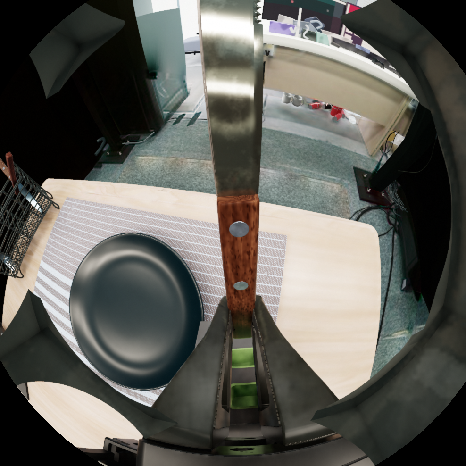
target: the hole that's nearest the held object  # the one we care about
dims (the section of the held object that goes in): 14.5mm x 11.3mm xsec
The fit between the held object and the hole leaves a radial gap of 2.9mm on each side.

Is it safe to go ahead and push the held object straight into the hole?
No. Swing the held object's tail end 27° to the far side, pivoting on its leading end. Then slide it straight in.
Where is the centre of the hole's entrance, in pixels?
x=243, y=357
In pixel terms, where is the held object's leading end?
x=242, y=332
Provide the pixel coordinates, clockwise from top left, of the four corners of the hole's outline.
x=229, y=350, x=255, y=348, x=258, y=364, x=229, y=366
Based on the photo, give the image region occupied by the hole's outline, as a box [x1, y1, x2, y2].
[229, 348, 258, 366]
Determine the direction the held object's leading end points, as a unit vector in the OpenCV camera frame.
[0.02, 0.80, 0.60]
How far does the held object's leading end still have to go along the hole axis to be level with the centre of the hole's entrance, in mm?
25.3 mm
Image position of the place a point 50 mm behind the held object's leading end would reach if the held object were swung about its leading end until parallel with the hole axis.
x=239, y=264
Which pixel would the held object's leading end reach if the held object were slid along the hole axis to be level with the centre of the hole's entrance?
x=243, y=355
